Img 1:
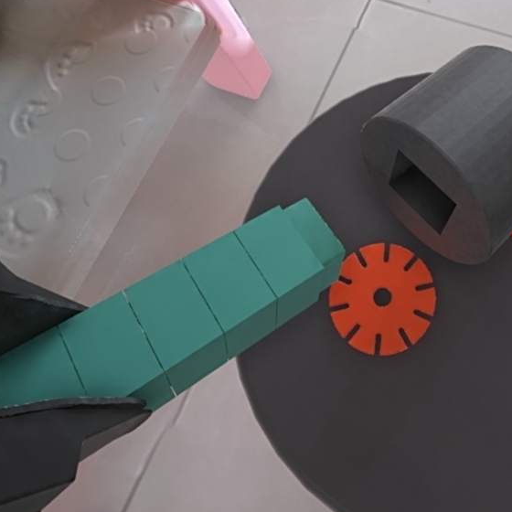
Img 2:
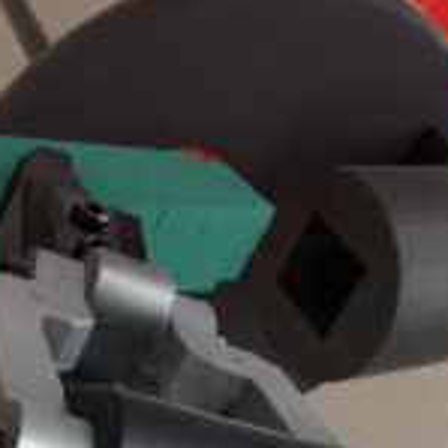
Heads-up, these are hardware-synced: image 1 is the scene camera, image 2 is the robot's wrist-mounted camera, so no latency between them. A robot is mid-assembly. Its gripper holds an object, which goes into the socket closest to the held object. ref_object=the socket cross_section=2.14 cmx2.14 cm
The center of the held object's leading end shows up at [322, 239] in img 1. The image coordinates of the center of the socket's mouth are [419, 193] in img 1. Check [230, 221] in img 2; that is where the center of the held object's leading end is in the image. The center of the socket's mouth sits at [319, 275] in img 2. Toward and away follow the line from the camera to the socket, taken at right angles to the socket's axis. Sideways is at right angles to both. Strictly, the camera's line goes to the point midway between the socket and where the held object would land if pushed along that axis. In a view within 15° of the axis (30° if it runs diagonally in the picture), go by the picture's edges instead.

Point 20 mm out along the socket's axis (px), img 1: [366, 240]
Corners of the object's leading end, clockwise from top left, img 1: [305, 196], [346, 250], [339, 280], [302, 229]
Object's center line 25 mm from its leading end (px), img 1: [237, 291]
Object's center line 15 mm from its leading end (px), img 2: [181, 220]
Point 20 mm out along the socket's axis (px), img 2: [252, 280]
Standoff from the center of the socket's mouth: 2.60 cm
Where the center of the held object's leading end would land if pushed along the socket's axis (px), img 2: [318, 218]
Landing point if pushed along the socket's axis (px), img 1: [391, 182]
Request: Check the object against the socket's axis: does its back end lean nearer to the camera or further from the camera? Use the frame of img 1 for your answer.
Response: Nearer
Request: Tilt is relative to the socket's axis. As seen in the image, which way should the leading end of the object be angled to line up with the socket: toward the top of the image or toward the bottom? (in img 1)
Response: top
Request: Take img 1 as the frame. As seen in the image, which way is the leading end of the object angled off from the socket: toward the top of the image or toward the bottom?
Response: bottom
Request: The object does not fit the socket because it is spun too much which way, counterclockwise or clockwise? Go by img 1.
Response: counterclockwise
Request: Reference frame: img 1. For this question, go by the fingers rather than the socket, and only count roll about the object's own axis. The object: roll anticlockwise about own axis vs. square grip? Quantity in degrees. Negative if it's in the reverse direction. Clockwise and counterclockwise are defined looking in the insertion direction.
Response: 1
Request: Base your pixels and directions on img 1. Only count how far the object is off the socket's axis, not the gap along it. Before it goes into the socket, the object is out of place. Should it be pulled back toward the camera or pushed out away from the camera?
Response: Pulled back
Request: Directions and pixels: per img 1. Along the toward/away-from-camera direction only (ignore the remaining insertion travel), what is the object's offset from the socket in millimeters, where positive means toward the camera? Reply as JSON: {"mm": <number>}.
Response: {"mm": -10.4}
